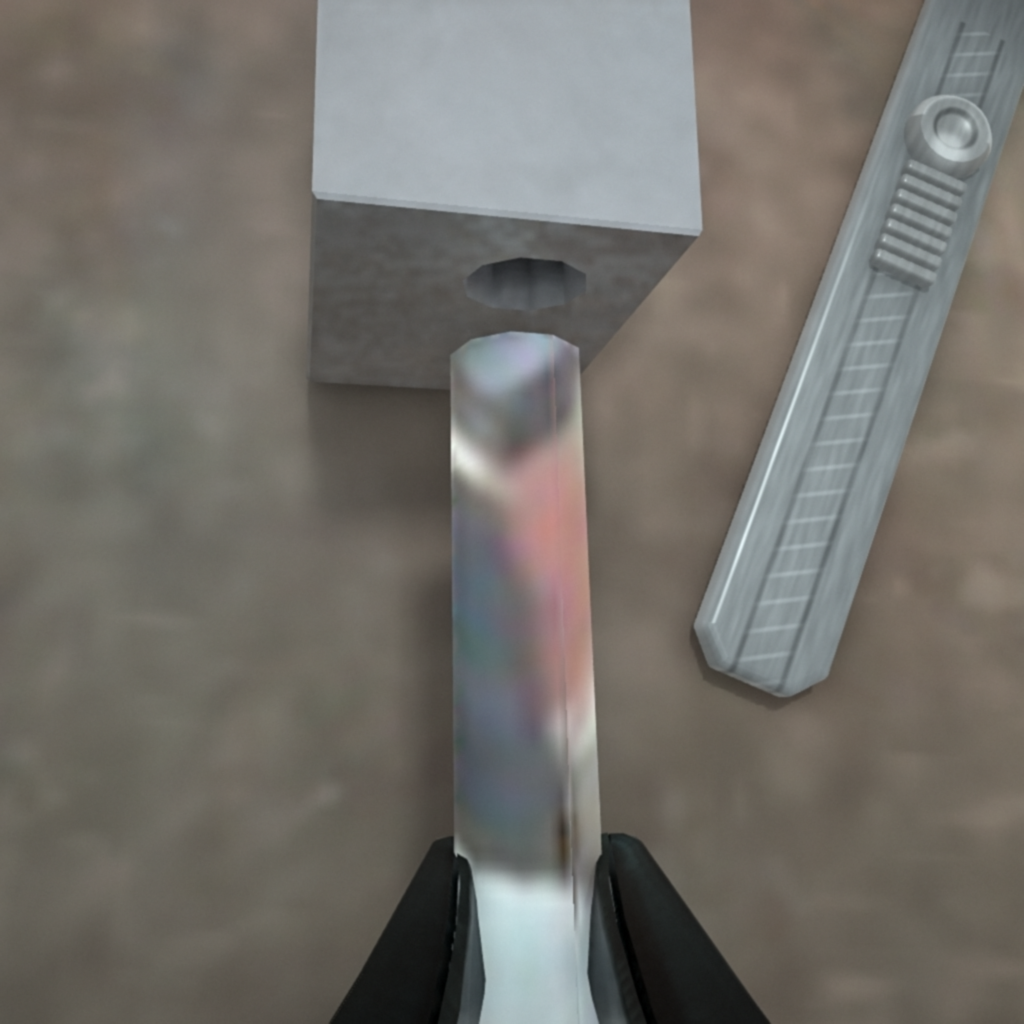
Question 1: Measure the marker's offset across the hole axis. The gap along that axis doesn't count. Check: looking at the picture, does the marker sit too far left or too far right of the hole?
Too far left
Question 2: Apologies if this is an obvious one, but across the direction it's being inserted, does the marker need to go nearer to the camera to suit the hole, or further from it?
further
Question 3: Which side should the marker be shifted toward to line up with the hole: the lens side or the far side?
the far side
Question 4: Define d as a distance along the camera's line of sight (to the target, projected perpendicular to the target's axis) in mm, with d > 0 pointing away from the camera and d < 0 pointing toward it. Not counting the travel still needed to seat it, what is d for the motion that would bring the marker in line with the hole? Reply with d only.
8
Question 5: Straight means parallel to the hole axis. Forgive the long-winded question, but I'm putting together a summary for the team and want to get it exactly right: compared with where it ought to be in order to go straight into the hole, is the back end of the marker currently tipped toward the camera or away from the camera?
Toward
